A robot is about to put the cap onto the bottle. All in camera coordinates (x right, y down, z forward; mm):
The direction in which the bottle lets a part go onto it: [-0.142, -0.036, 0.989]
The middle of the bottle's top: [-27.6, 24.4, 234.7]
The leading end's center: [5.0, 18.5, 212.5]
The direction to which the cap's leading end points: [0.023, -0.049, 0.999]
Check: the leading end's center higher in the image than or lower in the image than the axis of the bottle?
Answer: higher
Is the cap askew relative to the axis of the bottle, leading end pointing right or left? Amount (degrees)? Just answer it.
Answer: 9 degrees right
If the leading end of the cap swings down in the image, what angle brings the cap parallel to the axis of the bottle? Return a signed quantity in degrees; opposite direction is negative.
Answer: 1
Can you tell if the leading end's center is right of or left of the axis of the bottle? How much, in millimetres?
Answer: 29.1 mm right
